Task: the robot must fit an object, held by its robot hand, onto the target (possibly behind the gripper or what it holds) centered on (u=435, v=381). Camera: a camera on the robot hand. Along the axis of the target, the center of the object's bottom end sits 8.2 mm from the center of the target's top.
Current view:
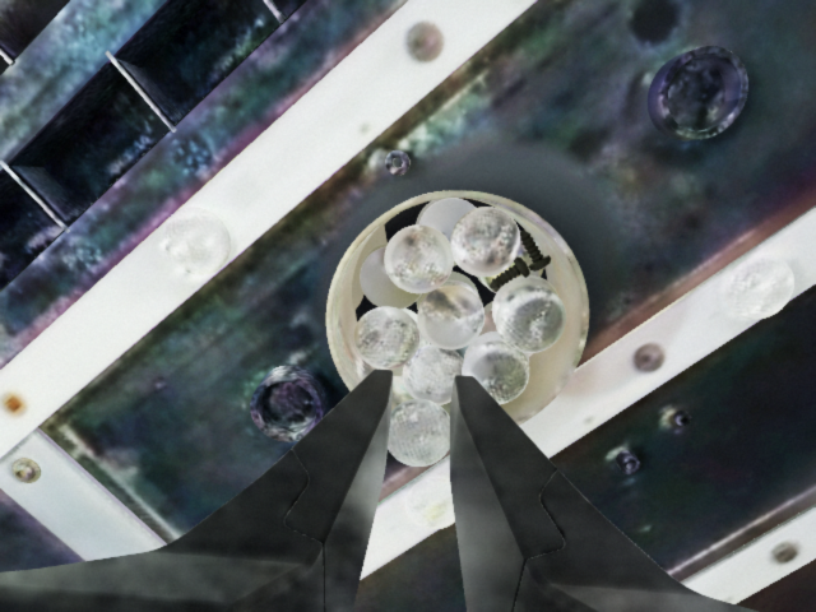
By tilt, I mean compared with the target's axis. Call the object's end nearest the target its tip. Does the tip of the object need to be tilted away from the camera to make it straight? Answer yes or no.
no

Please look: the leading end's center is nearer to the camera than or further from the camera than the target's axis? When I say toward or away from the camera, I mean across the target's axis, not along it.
further

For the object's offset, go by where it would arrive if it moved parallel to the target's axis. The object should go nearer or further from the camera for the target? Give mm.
Nearer, 8.0 mm.

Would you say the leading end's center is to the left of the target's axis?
yes

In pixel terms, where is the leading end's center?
(418, 431)

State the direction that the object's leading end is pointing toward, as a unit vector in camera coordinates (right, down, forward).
[0.01, -0.17, 0.99]

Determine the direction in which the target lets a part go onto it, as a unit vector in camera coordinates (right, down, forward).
[0.01, -0.28, 0.96]

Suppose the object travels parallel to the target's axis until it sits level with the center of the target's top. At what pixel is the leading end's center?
(418, 413)

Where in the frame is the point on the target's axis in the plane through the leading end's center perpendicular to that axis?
(437, 397)
